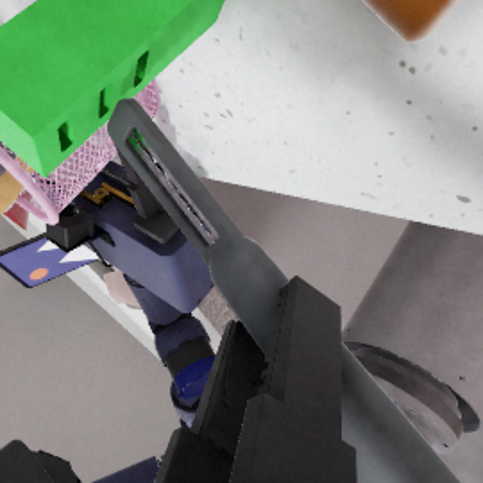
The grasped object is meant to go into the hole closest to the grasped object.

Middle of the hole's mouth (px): (105, 101)
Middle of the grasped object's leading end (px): (116, 111)
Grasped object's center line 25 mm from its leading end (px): (162, 170)
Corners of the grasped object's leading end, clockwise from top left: (118, 95), (131, 94), (115, 126), (103, 128)
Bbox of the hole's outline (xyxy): [98, 80, 112, 120]
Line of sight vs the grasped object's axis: 61°
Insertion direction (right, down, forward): [-0.75, -0.65, -0.08]
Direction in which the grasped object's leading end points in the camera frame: [-0.61, -0.79, 0.12]
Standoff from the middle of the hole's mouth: 5 mm
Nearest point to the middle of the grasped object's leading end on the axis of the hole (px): (117, 111)
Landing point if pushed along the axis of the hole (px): (105, 101)

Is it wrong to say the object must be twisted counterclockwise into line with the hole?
No

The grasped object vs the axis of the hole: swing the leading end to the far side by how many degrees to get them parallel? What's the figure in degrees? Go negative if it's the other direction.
-13

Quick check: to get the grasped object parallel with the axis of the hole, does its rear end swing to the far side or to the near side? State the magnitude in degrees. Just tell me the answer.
13° to the far side

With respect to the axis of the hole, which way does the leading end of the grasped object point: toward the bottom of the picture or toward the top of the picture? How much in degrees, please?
10° up

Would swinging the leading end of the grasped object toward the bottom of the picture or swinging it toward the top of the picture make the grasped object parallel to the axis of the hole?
Down
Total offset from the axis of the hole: 0 mm
